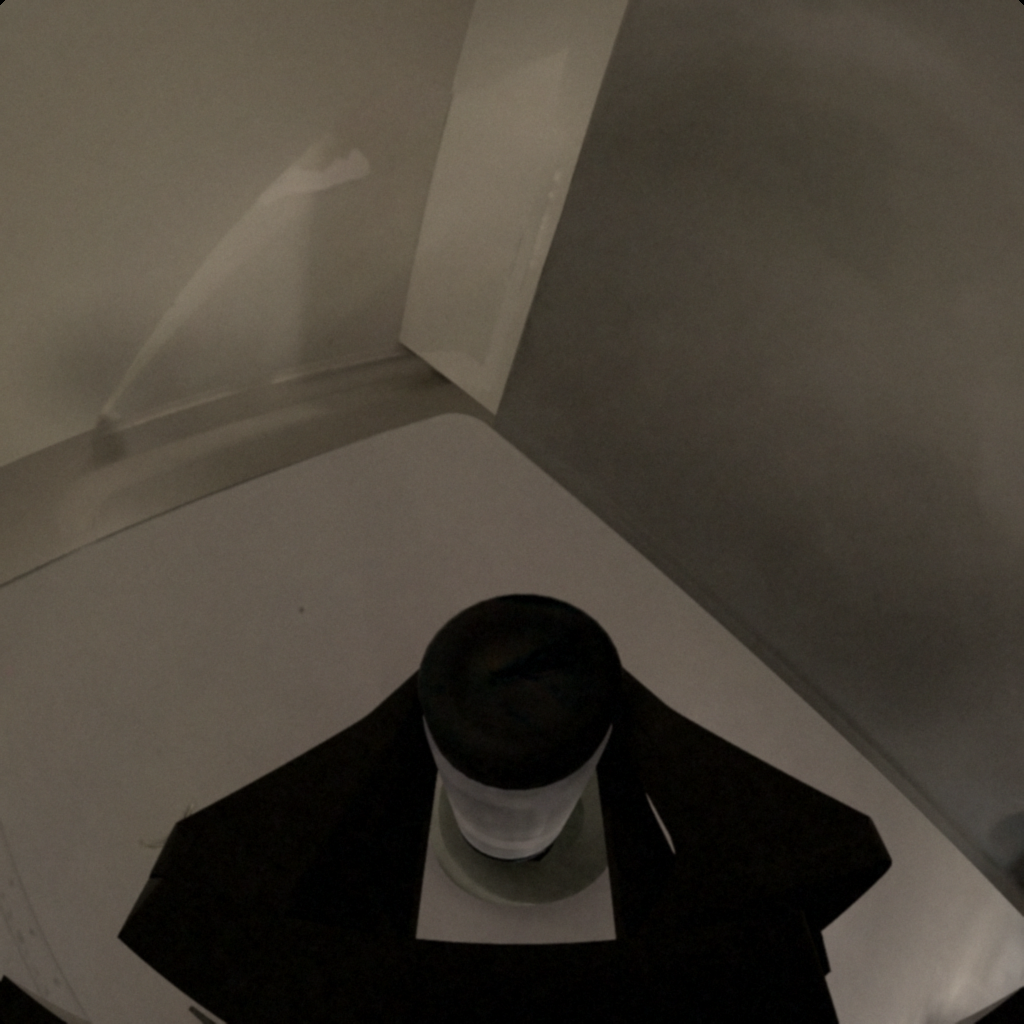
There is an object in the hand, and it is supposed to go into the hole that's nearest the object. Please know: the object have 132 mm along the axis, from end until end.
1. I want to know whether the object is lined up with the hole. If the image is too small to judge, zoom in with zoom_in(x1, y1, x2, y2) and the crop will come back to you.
zoom_in(330, 444, 910, 1024)
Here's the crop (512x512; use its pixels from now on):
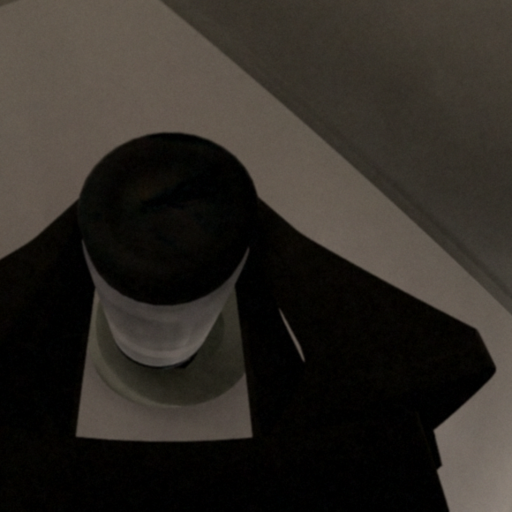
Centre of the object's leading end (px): (159, 324)
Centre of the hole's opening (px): (180, 325)
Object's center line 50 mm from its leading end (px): (155, 300)
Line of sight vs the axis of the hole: 20.0°
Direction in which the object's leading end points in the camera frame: [0.02, 0.71, 0.71]
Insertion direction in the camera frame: [-0.24, 0.70, 0.67]
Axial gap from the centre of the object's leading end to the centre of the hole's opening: 11.6 mm
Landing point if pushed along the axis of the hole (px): (153, 329)

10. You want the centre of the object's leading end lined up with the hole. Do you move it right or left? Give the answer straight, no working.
Right

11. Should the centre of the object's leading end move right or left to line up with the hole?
Right

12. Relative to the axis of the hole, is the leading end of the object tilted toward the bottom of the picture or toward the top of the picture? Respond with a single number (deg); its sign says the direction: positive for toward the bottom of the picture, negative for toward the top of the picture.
-1.6

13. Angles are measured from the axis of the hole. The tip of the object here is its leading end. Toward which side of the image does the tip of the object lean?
Right
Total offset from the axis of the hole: 13.6 mm
